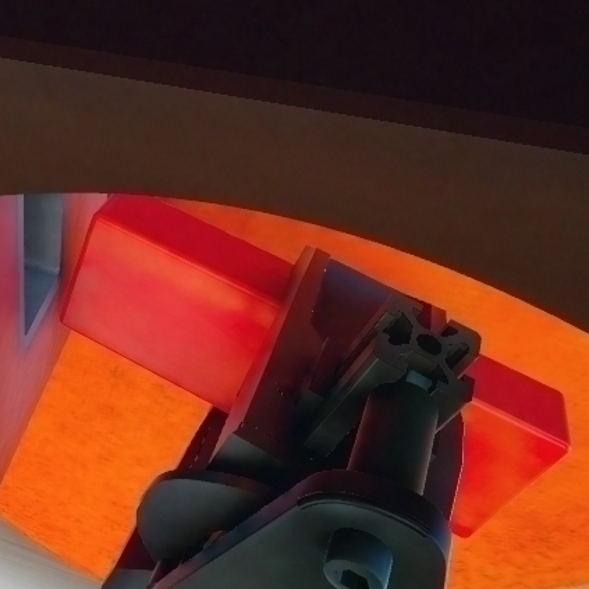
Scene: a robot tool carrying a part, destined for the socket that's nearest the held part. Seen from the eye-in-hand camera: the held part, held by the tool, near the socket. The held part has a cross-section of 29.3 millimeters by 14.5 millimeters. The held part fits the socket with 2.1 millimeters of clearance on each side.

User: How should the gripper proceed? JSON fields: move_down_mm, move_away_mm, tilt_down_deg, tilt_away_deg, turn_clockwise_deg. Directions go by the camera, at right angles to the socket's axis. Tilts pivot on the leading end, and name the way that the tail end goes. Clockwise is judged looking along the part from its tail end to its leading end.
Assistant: {"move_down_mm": -1.0, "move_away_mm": -22.4, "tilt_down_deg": -12, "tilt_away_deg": 0, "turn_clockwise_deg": -8}
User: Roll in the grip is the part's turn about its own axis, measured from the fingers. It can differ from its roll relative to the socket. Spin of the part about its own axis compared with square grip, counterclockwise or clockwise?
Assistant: clockwise
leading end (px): (88, 253)
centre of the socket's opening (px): (44, 236)
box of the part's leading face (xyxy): [55, 179, 122, 324]
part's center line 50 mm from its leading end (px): (322, 372)
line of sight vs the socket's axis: 75°
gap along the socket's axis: 4 mm
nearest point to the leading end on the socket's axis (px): (65, 242)
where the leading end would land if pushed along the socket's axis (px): (70, 249)
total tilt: 12°
